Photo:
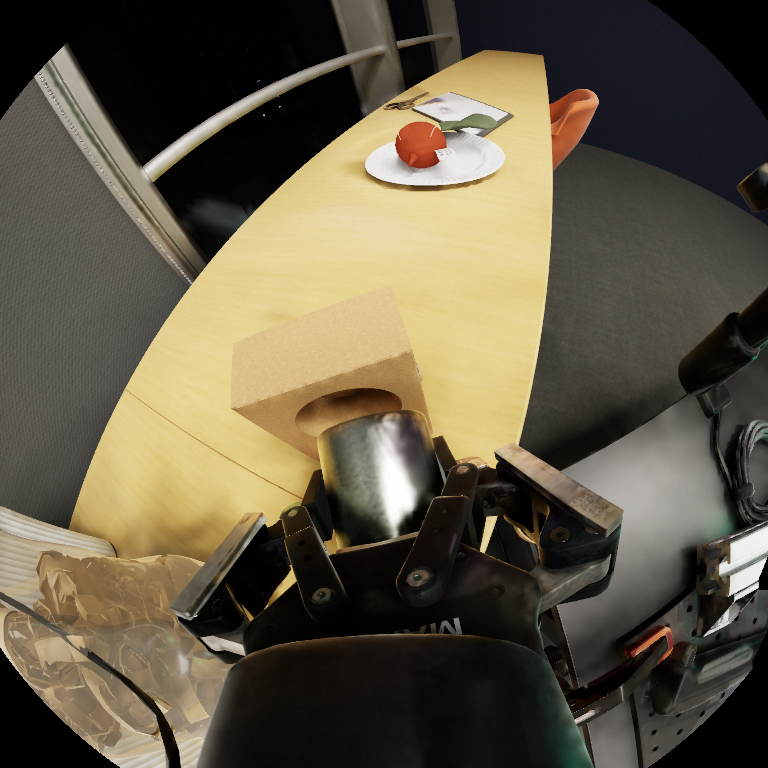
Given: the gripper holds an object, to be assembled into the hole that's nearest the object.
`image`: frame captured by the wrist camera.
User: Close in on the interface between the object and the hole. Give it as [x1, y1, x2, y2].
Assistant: [200, 290, 470, 560]
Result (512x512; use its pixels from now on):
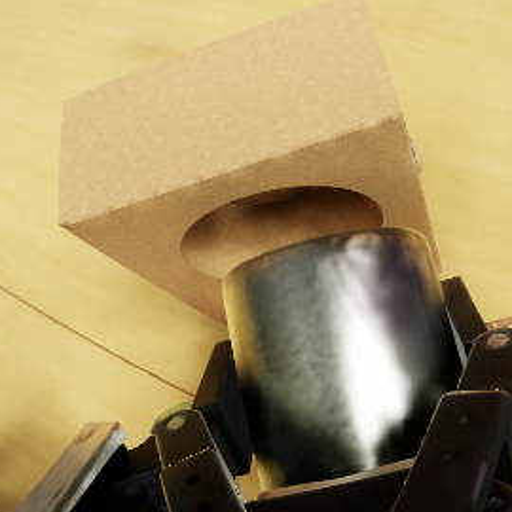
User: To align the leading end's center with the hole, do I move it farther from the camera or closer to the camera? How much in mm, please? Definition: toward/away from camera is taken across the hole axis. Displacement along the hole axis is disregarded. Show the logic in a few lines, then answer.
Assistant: Leading end at (323, 258), hole at (283, 239)
Gap along the axis ≈ 10.9 mm
Pushed straight in, it lands at (315, 222)
Its miss has a component of 10.4 px closer to the camera
Scale that way ≈ 1.48 px/mm
Offset = 10.4 / 1.48 = 7.0 mm
=> Farther, 7.0 mm
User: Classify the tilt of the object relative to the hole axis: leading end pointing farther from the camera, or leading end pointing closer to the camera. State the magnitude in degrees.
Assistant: Closer, 11°
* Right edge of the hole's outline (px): (385, 218)
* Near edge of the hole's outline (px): (269, 190)
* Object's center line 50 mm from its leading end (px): (367, 438)
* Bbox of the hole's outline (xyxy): [180, 185, 382, 280]
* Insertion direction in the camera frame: [-0.22, -0.85, 0.48]
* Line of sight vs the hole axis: 66°
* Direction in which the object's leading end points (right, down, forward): [-0.23, -0.92, 0.31]
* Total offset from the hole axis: 12.2 mm
